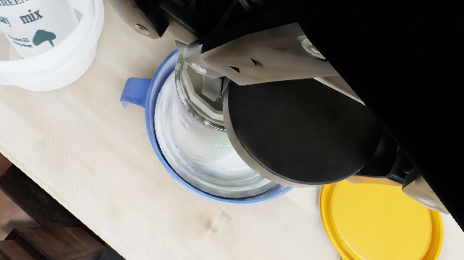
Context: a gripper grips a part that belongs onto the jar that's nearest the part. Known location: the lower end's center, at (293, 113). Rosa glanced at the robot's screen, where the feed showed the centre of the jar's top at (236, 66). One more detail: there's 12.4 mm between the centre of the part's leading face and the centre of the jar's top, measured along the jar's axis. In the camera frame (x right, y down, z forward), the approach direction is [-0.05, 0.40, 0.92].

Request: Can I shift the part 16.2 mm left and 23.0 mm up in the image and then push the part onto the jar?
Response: No. Tilt the part's back end 2 degrees right and 3 degrees up in the image, pivoting on its lower end. Then make that move, and slide it straight on.
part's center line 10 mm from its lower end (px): (303, 105)
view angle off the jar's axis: 27 degrees
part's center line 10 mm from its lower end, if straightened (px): (304, 104)
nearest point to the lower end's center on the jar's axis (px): (243, 53)
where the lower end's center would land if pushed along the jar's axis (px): (282, 122)
